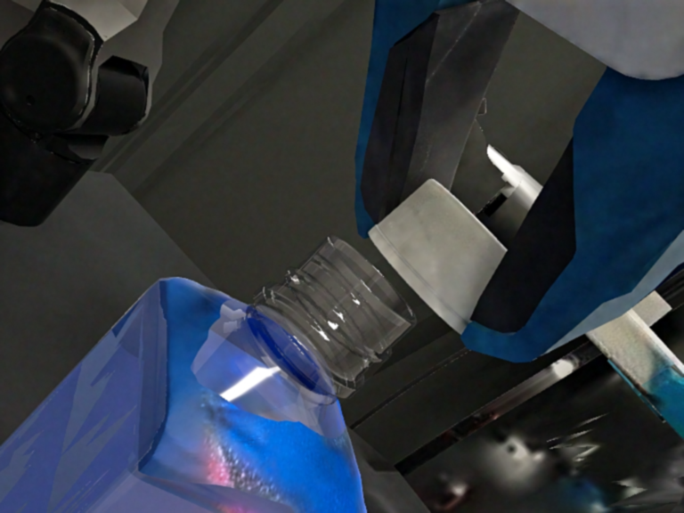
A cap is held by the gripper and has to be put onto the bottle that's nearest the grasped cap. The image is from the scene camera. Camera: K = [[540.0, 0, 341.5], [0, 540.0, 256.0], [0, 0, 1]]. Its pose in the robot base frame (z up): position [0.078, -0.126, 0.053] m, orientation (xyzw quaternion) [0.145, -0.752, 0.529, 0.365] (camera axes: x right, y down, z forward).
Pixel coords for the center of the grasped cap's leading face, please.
x=417, y=283
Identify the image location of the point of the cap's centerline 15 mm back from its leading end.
x=456, y=247
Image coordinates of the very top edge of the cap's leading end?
x=368, y=232
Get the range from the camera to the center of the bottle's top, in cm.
14.5 cm
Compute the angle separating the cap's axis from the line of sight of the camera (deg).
85
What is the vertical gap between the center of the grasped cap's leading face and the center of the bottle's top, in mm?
5.8
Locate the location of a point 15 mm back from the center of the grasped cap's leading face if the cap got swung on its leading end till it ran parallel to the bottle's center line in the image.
x=456, y=247
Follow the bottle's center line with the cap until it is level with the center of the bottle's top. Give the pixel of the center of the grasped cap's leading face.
x=402, y=297
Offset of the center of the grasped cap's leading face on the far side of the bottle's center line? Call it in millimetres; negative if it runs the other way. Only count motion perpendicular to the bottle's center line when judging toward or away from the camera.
12.2
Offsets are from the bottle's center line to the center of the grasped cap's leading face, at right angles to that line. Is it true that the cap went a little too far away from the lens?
Yes
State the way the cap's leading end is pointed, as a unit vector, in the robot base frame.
[0.02, 0.01, -1.00]
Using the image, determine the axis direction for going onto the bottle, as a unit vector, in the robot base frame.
[0.00, 0.00, -1.00]
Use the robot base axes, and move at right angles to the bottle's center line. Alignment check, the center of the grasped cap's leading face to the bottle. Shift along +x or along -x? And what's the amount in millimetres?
14.5 mm +x
